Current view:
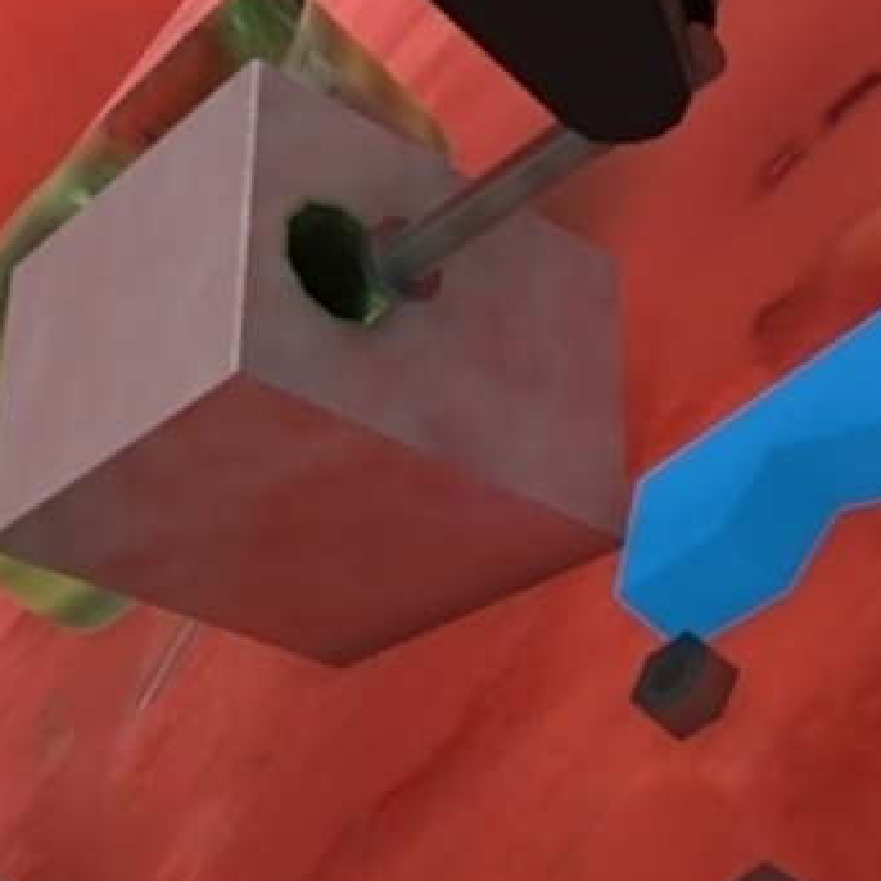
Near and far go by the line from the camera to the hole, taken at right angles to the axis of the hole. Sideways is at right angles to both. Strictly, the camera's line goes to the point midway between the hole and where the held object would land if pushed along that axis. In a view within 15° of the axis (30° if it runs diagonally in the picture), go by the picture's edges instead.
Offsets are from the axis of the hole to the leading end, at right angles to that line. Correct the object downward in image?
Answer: No
